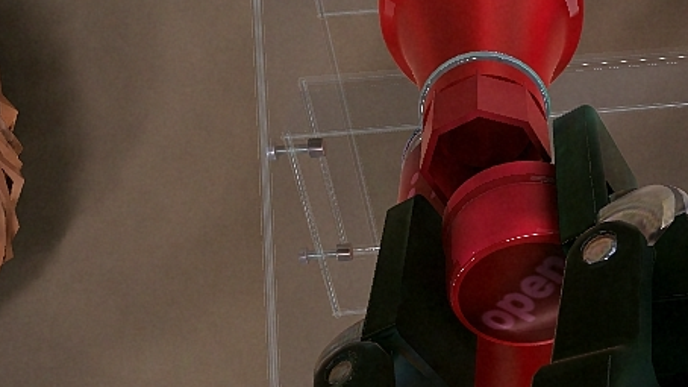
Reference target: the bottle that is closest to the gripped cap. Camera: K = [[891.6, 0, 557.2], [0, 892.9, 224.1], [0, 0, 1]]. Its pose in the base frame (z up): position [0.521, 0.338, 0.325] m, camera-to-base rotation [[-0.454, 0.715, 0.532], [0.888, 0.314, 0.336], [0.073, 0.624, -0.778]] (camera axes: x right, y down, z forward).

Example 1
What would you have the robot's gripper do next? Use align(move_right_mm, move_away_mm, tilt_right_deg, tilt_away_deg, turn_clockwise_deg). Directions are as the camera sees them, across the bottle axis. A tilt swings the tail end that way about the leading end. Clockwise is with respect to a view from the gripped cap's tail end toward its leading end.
align(-6.4, -6.9, -2, -4, 0)
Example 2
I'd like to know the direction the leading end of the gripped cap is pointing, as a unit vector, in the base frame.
[-0.05, -0.06, -1.00]
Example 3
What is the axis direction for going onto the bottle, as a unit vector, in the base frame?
[0.00, 0.00, -1.00]
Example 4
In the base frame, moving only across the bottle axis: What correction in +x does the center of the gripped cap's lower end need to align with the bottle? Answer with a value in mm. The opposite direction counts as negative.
-3.2
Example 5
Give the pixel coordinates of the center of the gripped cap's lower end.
(523, 224)
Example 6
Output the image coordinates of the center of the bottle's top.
(485, 165)
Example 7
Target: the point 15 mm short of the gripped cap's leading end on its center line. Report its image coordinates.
(530, 284)
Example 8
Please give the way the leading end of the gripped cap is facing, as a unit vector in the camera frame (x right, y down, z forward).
[-0.10, -0.68, 0.73]
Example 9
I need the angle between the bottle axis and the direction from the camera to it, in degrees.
35°
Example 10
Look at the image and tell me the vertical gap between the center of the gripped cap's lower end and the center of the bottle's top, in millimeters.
9.0 mm
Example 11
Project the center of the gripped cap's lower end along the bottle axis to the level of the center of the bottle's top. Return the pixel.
(521, 194)
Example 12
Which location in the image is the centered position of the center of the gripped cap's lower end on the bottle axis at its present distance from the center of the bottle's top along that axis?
(486, 195)
